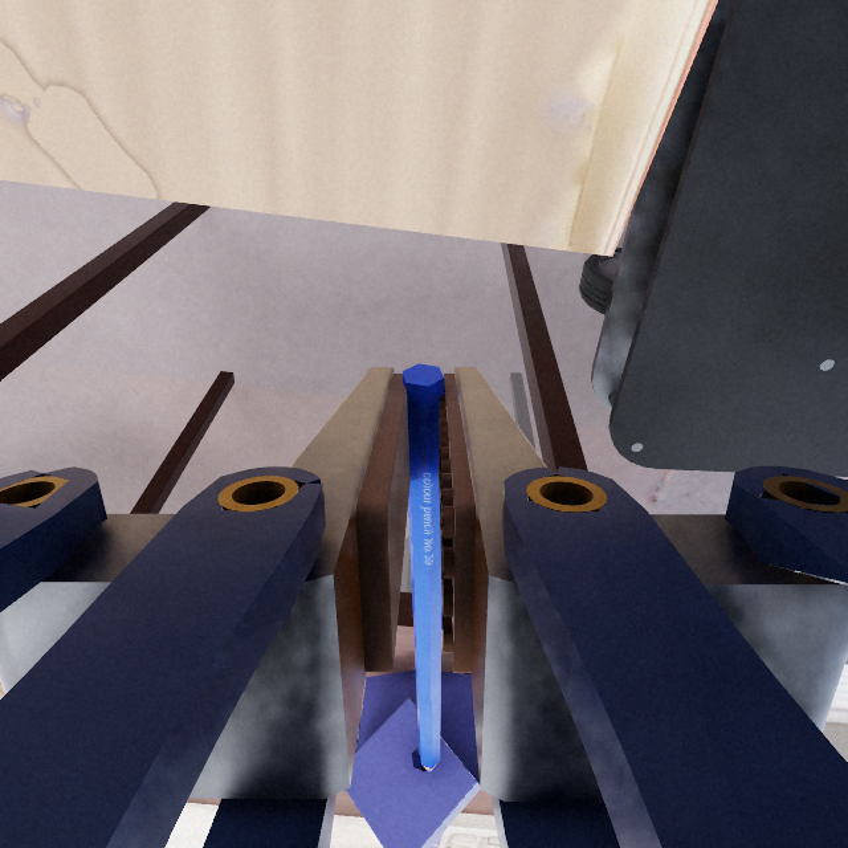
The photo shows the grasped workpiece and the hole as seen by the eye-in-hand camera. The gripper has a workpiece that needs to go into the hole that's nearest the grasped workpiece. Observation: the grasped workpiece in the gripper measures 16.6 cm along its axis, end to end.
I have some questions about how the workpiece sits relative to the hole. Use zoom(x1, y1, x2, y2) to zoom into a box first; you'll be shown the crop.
zoom(350, 708, 490, 848)
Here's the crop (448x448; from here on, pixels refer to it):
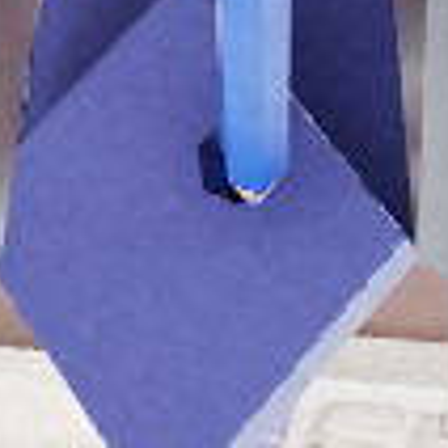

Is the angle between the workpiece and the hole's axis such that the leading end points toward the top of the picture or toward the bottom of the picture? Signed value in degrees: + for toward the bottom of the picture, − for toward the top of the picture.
15.3

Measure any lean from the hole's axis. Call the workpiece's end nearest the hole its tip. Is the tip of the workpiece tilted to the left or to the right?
The tip is tilted to the left.

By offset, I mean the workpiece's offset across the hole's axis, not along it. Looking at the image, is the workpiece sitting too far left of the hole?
No

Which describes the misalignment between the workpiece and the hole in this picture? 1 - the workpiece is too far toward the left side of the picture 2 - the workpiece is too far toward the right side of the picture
2

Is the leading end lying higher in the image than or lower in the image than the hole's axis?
Lower

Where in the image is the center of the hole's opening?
(231,161)

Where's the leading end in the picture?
(255,202)

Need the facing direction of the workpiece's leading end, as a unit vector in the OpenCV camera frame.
[0.01, 0.80, 0.60]

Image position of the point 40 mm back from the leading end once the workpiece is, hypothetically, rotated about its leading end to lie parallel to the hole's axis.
(195,163)

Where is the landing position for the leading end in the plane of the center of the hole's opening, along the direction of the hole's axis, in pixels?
(257,203)
